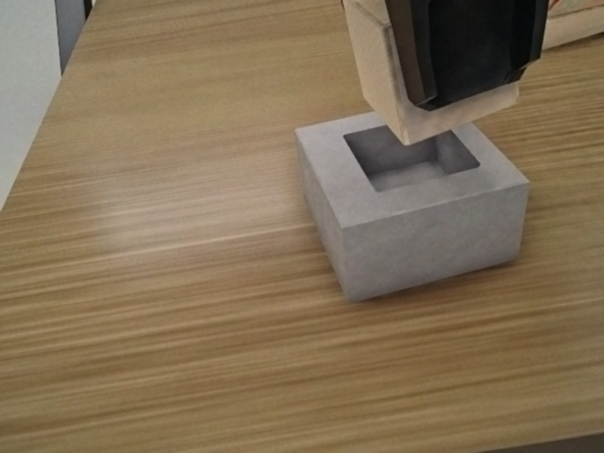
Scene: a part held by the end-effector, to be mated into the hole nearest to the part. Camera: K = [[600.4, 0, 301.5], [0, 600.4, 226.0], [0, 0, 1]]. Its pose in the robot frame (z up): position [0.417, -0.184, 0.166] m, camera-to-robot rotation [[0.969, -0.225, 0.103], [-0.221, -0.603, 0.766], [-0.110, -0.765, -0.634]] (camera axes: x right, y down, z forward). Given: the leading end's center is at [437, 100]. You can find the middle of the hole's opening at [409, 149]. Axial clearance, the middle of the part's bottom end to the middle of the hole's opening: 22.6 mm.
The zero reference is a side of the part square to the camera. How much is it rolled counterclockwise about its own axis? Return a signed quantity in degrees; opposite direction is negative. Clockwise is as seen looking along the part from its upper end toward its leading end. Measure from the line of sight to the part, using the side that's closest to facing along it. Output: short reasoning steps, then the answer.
Across its leading end, its midline runs from [382, 120] to [492, 79]
Square to the camera, that would run from [378, 110] to [499, 88]
So it's rolled about 21° counterclockwise
Answer: +21
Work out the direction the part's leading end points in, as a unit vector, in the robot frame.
[0.14, -0.05, -0.99]
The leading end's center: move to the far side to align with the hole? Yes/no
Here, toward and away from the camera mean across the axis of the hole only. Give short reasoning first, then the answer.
Leading end at [437, 100], hole at [409, 149]
Gap along the axis ≈ 22.6 mm
Pushed straight in, it lands at [434, 173]
Its miss has a component of 23.5 px to the near side
Scale that way ≈ 1.96 px/mm
Offset = 23.5 / 1.96 = 12.0 mm
Answer: yes
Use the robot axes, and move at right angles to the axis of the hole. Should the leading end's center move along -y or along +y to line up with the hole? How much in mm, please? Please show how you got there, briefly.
Move right ≈ -7.3 mm, along [0.93, -0.38, 0.00]
Move to the far side ≈ 12.0 mm, along [0.38, 0.93, 0.00]
y: -7.3 × -0.38 + 12.0 × 0.93 = 13.9 mm
Answer: 13.9 mm +y
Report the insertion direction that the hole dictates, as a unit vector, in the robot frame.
[0.00, 0.00, -1.00]
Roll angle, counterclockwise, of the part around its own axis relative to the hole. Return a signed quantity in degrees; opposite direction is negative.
+1
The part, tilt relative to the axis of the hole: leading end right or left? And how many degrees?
9 degrees right
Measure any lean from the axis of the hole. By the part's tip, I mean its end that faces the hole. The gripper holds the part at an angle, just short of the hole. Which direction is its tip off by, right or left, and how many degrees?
Right, 9 degrees
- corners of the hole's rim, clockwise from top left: [341, 134], [436, 113], [485, 166], [376, 192]
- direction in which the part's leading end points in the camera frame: [0.26, 0.75, 0.60]
